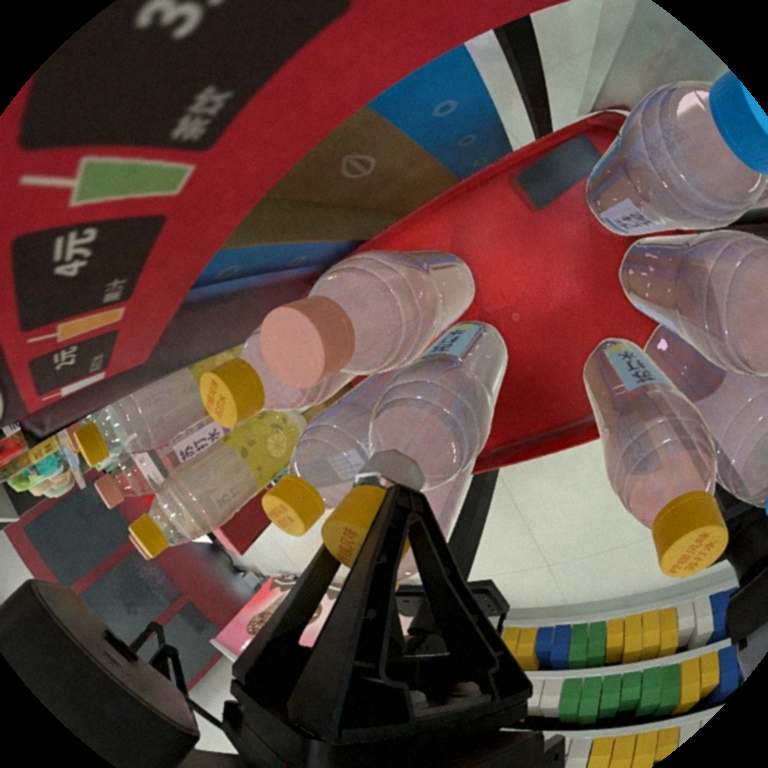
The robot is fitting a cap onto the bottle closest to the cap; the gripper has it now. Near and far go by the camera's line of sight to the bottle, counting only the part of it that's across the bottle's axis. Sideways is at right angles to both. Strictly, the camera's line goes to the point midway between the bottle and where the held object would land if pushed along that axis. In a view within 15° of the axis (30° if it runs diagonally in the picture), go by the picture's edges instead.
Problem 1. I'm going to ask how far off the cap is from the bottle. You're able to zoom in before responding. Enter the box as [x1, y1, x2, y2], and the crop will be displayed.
[320, 450, 450, 580]
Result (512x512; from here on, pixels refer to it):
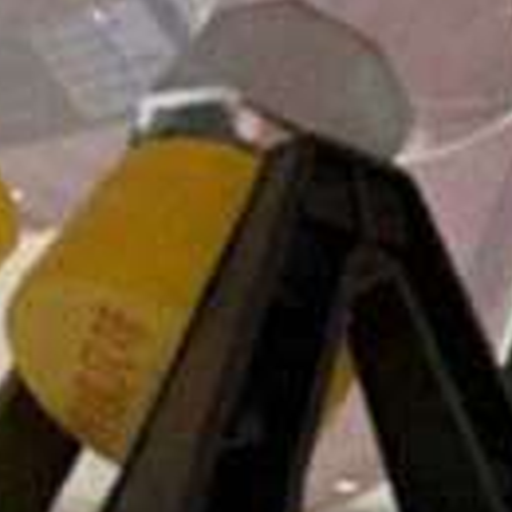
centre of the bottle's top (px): (237, 188)
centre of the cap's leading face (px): (238, 265)
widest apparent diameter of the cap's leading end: 323 px
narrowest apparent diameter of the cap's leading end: 194 px
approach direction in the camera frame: [0.43, -0.38, 0.82]
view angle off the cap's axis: 53°
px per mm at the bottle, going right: 10.2
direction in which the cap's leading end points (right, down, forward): [0.44, -0.36, 0.82]
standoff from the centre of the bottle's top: 5.4 mm
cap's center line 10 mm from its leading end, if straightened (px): (190, 337)
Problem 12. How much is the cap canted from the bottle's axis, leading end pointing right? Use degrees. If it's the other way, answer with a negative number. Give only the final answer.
1
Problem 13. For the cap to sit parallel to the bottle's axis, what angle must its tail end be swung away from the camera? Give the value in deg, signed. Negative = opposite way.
1
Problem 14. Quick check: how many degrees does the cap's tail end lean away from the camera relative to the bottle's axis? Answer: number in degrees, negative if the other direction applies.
-1
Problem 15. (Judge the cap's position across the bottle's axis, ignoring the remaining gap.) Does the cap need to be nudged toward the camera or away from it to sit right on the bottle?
Toward it
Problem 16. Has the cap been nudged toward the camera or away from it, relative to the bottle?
Away from it
